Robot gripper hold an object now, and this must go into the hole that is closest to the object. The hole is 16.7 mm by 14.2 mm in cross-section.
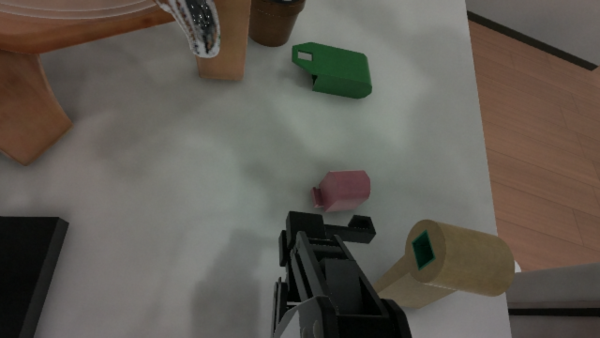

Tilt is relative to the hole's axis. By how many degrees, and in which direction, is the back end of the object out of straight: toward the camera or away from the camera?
4°, toward the camera

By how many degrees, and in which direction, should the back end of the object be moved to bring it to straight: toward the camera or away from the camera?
4°, away from the camera

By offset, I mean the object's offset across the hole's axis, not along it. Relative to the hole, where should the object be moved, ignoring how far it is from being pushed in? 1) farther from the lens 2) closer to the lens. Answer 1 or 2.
2

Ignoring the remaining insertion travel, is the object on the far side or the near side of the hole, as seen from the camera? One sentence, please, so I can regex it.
It is on the far side.

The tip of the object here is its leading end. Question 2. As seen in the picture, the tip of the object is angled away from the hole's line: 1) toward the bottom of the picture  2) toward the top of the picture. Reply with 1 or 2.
2

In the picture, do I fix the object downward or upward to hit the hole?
Fix it downward in the picture.
